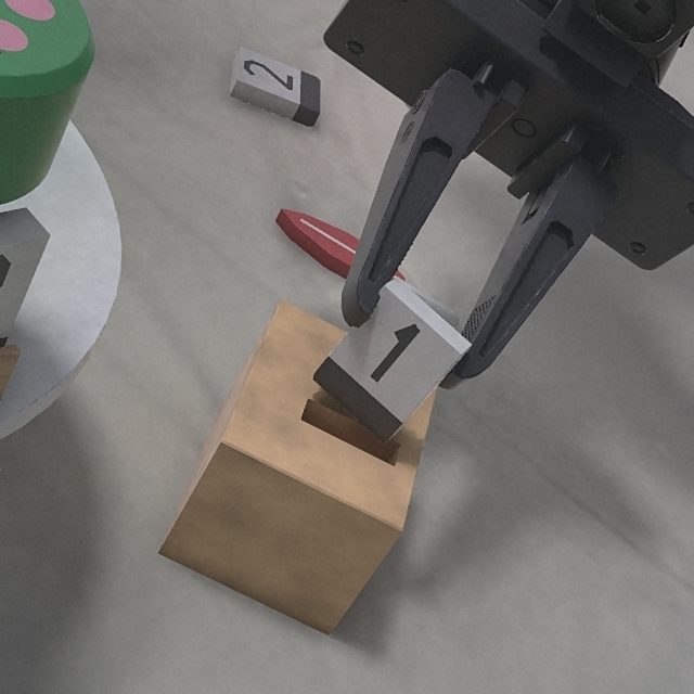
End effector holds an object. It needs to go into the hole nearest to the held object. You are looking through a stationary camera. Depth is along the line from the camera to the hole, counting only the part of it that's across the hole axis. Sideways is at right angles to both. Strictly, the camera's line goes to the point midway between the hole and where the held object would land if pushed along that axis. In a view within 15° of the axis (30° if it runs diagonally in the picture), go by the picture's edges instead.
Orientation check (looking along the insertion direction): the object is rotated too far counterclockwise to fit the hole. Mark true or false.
False

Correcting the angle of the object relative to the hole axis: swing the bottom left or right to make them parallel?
Right

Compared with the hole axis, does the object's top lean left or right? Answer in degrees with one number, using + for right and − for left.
+6

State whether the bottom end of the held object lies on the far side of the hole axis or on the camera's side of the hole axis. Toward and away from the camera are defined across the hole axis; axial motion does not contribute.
Far side

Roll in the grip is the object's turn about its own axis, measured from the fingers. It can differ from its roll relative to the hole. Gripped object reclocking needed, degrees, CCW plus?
+17°

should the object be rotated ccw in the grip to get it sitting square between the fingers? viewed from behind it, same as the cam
yes

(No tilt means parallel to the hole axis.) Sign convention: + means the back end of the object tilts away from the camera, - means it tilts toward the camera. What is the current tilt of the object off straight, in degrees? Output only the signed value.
+7

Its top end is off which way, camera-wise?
Away from the camera.

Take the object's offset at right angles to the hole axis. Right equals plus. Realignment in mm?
3.2 mm

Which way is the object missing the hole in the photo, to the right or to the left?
It's missing it to the left.

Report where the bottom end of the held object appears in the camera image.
(352, 407)

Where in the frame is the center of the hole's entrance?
(351, 432)

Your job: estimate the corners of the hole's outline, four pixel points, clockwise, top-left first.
(308, 397), (400, 444), (394, 466), (300, 419)

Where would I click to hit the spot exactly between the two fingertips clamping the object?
(404, 350)

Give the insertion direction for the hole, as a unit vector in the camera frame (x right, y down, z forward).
[-0.42, 0.70, 0.58]

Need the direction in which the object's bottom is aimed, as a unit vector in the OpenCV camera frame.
[-0.55, 0.68, 0.49]

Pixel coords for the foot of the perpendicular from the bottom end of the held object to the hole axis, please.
(357, 422)

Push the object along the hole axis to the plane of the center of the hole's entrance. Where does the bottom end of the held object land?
(345, 417)

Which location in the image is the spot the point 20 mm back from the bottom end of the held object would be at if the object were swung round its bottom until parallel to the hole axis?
(385, 354)
